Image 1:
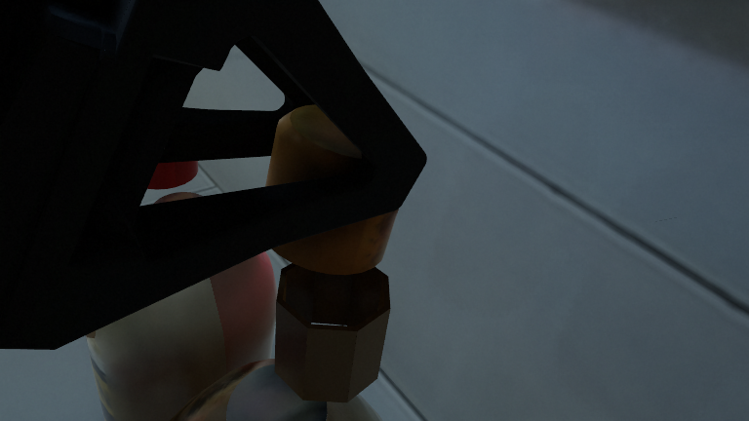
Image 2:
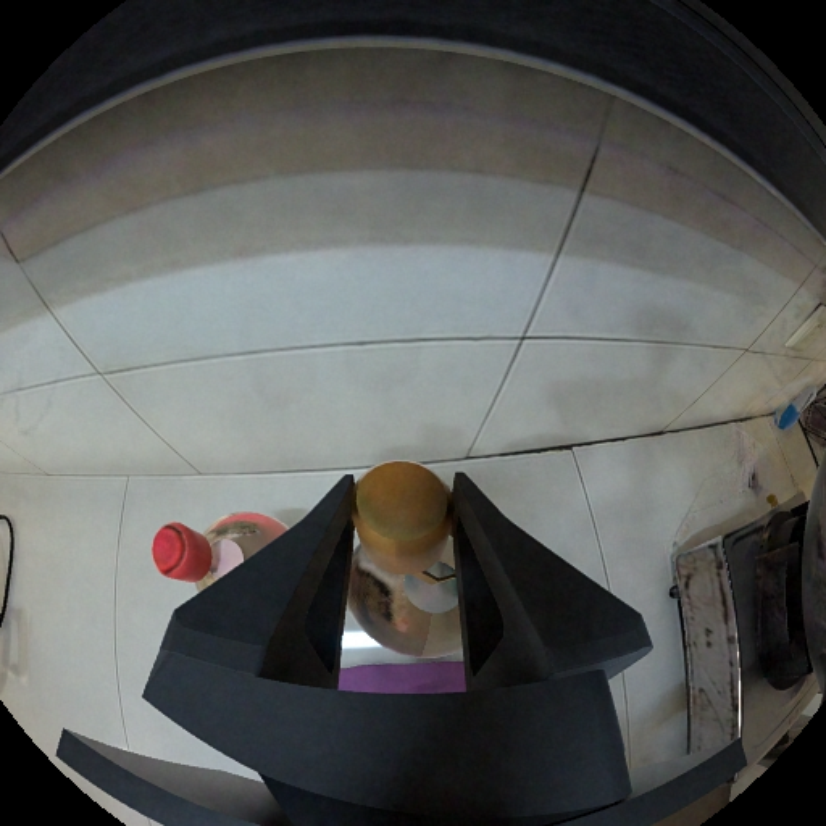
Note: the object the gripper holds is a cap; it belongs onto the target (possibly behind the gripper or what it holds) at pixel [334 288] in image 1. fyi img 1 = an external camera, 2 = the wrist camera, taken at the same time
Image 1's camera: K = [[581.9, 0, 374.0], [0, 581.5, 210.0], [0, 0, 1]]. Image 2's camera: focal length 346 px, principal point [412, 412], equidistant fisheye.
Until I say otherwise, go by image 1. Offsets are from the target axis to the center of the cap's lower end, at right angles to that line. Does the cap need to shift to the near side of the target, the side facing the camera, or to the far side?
near
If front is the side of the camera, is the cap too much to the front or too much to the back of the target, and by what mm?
Too much to the back, 15.5 mm.
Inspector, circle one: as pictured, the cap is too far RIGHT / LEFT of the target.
Left
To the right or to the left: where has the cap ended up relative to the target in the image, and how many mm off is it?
To the left, 4.0 mm
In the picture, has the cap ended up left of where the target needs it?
Yes
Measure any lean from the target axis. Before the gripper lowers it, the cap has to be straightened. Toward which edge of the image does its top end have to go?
Left
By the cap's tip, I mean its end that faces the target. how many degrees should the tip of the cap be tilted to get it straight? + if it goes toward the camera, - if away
-6°
